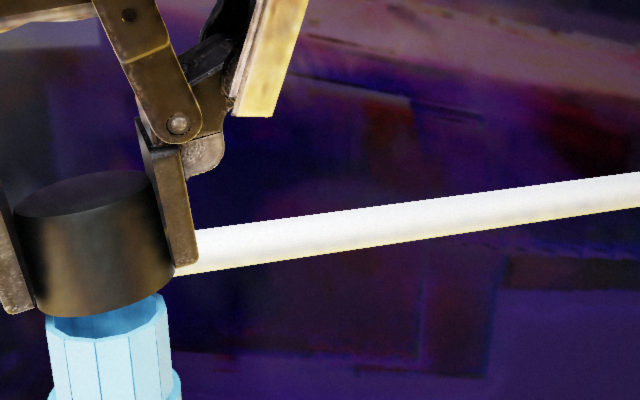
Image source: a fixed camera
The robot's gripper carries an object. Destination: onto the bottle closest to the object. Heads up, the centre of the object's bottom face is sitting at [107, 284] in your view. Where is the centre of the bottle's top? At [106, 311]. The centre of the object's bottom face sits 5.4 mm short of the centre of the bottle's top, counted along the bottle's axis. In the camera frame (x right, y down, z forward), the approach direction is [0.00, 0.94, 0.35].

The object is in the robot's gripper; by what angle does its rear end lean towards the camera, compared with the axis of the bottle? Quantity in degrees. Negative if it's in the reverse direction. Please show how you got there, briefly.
Lower end at [107, 284]
20 mm back along its center line: [89, 216]
If it were straight, that would be at [99, 216]
The difference has a component of 2.0 px farther from the camera
At about 1.34 px/mm, that's 2.0 / 1.34 = 1.5 mm
Its rear end leans asin(1.5 / 20) = 4° that way, so its lower end points closer to the camera
So: -4

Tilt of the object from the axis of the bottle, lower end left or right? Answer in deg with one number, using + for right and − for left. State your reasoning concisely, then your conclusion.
Lower end at [107, 284]
20 mm back along its center line: [89, 216]
If it were straight, that would be at [99, 216]
The difference has a component of 10.4 px left
At about 3.94 px/mm, that's 10.4 / 3.94 = 2.6 mm
Its rear end leans asin(2.6 / 20) = 7° that way, so its lower end points right
So: +7

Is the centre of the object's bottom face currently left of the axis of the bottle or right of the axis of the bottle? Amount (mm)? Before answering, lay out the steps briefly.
Lower end at [107, 284], bottle at [106, 311]
Gap along the axis ≈ 5.4 mm
Pushed straight on, it lands at [109, 301]
Its miss has a component of 4.5 px right
Scale that way ≈ 3.82 px/mm
Offset = 4.5 / 3.82 = 1.2 mm
So: 1.2 mm right

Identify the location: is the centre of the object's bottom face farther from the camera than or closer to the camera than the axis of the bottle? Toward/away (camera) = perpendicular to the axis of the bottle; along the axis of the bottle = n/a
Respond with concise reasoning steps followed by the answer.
Lower end at [107, 284], bottle at [106, 311]
Gap along the axis ≈ 5.4 mm
Pushed straight on, it lands at [109, 301]
Its miss has a component of 9.1 px farther from the camera
Scale that way ≈ 1.7 px/mm
Offset = 9.1 / 1.7 = 5.4 mm
So: farther
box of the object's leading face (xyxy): [37, 255, 175, 317]
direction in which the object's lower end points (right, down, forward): [0.15, 0.94, 0.32]
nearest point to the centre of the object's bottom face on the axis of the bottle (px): [104, 293]
